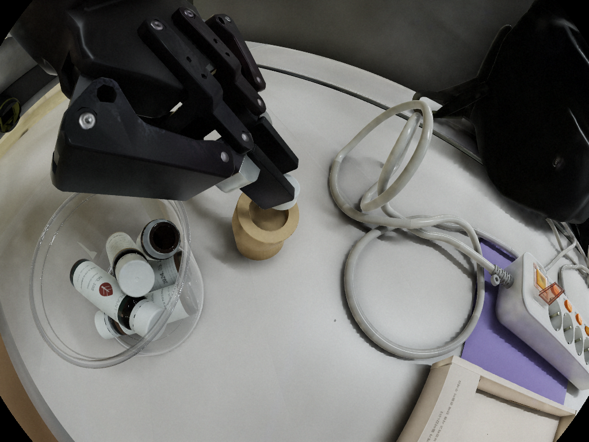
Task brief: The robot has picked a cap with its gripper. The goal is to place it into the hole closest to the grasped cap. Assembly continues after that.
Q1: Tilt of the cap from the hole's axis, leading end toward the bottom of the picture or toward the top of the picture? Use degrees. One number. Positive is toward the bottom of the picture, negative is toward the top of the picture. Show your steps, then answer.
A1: Leading end at [279, 195]
10 mm back along its center line: [282, 185]
If it were straight, that would be at [284, 189]
The difference has a component of 3.8 px toward the top of the picture
At about 1.54 px/mm, that's 3.8 / 1.54 = 2.5 mm
Its tail end leans asin(2.5 / 10) = 14° that way, so its leading end points toward the bottom of the picture
So: +14

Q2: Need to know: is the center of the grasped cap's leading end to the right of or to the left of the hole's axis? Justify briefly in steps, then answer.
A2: Leading end at [279, 195], hole at [269, 211]
Gap along the axis ≈ 7.5 mm
Pushed straight in, it lands at [276, 200]
Its miss has a component of 6.6 px to the right
Scale that way ≈ 1.52 px/mm
Offset = 6.6 / 1.52 = 4.3 mm
So: right

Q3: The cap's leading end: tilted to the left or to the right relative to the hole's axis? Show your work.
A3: Leading end at [279, 195]
10 mm back along its center line: [282, 185]
If it were straight, that would be at [284, 189]
The difference has a component of 1.9 px to the left
At about 1.66 px/mm, that's 1.9 / 1.66 = 1.1 mm
Its tail end leans asin(1.1 / 10) = 6° that way, so its leading end points to the right
So: right

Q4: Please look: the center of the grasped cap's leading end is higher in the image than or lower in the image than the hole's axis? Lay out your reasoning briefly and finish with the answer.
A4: Leading end at [279, 195], hole at [269, 211]
Gap along the axis ≈ 7.5 mm
Pushed straight in, it lands at [276, 200]
Its miss has a component of 11.7 px toward the top of the picture
Scale that way ≈ 1.46 px/mm
Offset = 11.7 / 1.46 = 8.0 mm
So: higher
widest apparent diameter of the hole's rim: 41 px
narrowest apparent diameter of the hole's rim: 38 px
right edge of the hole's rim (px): [288, 213]
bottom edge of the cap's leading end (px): [279, 210]
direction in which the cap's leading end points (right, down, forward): [-0.23, 0.53, 0.82]
